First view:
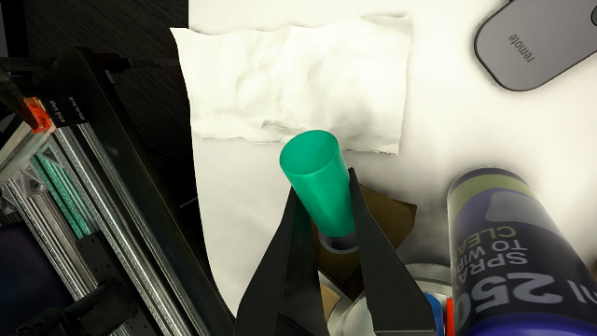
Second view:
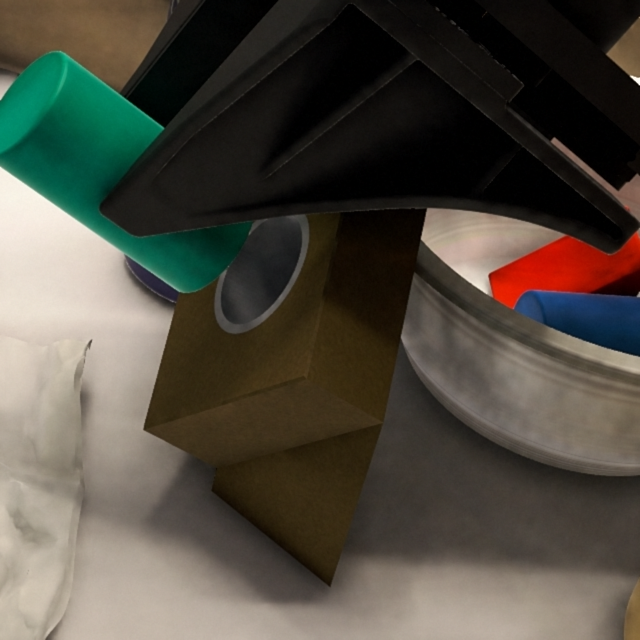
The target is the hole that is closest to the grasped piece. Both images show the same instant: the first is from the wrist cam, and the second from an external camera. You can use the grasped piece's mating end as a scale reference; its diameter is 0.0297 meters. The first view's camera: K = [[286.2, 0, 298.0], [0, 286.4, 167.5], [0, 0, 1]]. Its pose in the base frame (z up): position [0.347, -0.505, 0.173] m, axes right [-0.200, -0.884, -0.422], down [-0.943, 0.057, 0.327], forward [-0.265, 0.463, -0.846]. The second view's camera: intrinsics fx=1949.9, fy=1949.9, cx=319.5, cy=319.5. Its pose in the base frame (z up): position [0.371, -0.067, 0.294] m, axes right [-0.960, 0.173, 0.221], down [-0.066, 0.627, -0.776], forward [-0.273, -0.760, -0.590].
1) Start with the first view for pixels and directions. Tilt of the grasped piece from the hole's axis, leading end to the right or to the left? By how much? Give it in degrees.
Left, 1 degree
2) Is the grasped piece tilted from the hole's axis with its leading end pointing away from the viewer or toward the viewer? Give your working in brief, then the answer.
If it were straight, the grasped piece would be seen about 38° from end-on
It's seen about 33° from end-on
Its back end leans 38 - 33 = 5° toward the viewer, so its leading end points away from the viewer
Answer: Away
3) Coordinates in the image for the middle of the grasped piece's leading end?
[338, 215]
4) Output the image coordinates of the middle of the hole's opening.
[344, 228]
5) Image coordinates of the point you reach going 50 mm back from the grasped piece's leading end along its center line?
[313, 164]
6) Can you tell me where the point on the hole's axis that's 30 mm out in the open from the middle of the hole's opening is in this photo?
[329, 201]
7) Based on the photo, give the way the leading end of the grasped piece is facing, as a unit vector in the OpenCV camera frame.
[0.34, 0.62, 0.70]
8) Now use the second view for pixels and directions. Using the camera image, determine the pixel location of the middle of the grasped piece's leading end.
[214, 242]
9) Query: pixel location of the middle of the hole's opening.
[260, 268]
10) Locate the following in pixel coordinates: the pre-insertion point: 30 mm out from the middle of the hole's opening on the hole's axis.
[166, 212]
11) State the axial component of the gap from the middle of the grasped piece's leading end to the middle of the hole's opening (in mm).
14.6 mm
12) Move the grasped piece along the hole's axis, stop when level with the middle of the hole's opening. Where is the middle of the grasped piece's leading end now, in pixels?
[259, 268]
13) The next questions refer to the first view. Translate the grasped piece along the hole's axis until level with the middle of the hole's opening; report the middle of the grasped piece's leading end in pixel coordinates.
[344, 228]
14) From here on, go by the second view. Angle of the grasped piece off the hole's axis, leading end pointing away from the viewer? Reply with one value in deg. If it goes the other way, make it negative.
-1
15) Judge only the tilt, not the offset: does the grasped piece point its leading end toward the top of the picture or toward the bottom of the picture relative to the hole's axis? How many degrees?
Down, 5 degrees
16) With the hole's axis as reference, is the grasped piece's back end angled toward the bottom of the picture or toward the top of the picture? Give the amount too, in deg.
Up, 5 degrees
